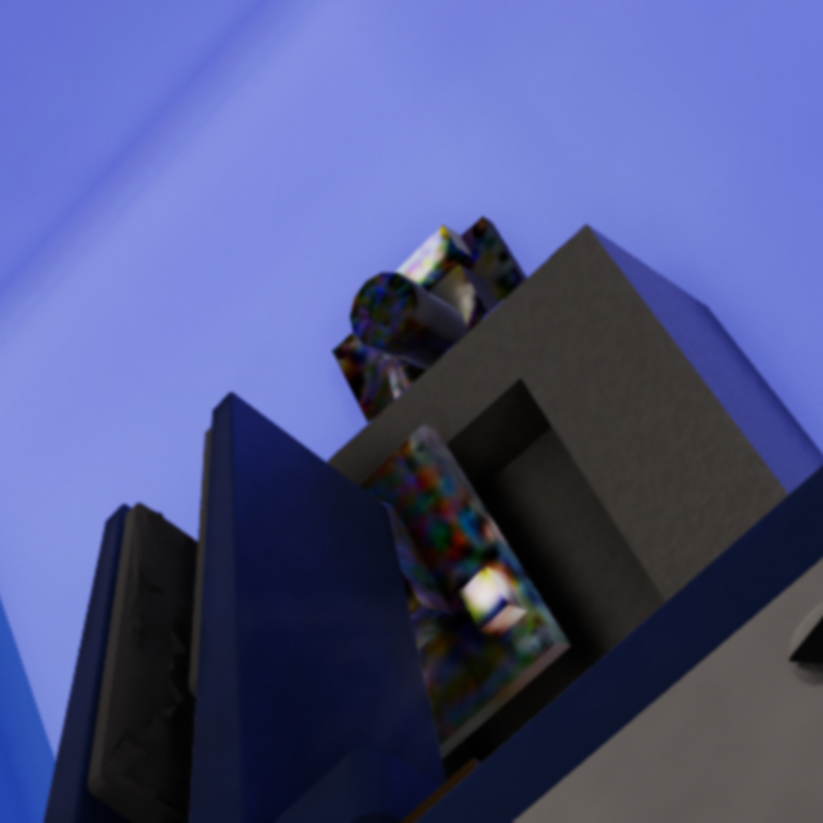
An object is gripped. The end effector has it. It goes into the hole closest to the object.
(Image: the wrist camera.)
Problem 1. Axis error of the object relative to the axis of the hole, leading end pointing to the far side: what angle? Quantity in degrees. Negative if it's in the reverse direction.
-2
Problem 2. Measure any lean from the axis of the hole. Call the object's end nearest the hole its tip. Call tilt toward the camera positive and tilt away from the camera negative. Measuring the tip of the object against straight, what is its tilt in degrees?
+2°
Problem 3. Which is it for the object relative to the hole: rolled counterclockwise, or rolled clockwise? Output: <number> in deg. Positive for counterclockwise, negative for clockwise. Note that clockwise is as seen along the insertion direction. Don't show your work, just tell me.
+2
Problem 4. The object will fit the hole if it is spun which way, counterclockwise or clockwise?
clockwise
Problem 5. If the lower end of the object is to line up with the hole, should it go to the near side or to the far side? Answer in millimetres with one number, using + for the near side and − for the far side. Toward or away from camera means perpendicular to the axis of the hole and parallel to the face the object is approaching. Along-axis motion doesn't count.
+10
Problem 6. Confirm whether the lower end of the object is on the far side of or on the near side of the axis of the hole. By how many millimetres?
far side, 10 mm
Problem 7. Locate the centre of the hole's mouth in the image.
[479, 588]
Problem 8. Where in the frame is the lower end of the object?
[401, 621]
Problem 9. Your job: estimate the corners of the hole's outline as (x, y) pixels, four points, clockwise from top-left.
[315, 560], [520, 377], [677, 620], [435, 811]
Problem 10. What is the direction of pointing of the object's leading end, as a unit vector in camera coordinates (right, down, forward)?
[0.63, 0.33, 0.70]
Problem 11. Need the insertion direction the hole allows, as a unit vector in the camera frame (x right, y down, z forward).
[0.61, 0.30, 0.73]
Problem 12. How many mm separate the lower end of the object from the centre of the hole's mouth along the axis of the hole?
1 mm
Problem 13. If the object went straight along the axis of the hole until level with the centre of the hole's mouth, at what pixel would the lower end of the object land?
[407, 623]
